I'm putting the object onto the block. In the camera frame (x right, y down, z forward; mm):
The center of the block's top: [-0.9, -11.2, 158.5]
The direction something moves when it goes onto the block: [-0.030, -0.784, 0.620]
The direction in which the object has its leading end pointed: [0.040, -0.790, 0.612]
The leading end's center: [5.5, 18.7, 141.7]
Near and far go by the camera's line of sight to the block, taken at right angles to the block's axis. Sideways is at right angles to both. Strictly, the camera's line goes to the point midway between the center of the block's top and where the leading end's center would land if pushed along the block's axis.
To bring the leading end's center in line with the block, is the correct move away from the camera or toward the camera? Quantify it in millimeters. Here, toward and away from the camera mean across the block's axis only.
5.5 mm toward
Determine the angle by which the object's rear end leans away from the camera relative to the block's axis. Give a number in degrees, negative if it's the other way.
0
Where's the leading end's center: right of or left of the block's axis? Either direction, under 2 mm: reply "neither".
right
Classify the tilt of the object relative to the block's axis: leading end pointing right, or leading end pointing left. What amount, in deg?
4° right
